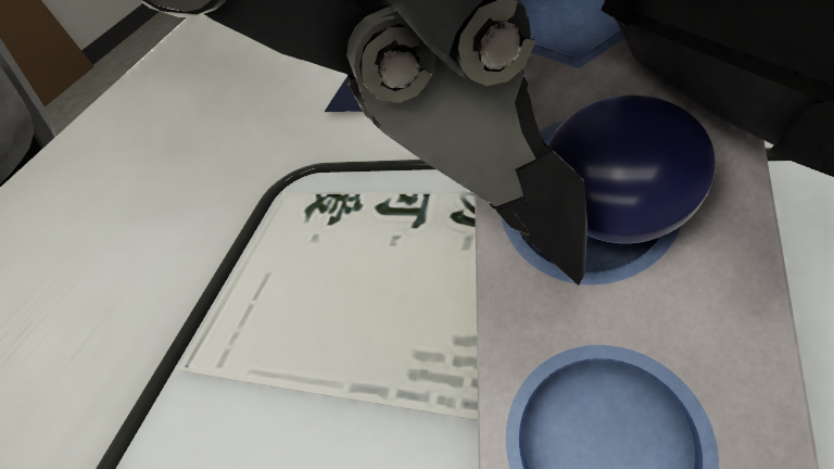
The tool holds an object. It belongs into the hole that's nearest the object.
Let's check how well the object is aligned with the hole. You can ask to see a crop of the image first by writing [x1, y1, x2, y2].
[460, 40, 810, 390]
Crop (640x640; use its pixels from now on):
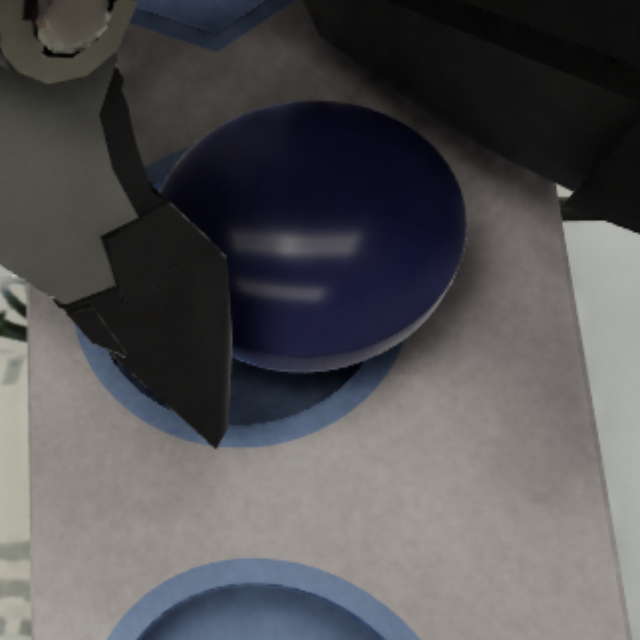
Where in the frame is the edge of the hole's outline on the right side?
(387, 301)
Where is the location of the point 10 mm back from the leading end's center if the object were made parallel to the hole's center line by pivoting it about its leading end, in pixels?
(305, 216)
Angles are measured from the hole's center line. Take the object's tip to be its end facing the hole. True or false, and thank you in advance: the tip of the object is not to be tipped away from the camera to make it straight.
False
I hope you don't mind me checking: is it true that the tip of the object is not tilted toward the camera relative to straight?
No
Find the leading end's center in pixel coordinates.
(298, 251)
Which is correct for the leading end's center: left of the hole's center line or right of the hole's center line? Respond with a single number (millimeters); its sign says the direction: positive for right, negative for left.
6.3
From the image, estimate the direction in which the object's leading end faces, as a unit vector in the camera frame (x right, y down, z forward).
[0.30, 0.38, 0.87]
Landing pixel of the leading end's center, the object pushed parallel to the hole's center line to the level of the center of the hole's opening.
(294, 270)
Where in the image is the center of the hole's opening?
(233, 287)
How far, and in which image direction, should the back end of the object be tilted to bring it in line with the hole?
2° to the right
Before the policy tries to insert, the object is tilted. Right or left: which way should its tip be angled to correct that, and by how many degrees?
Left, 2 degrees
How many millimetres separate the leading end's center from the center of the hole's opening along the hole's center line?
6.1 mm
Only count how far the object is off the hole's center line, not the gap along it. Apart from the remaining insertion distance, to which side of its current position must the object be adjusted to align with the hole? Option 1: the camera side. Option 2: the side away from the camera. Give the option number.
1
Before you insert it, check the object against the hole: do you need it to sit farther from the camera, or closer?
Closer
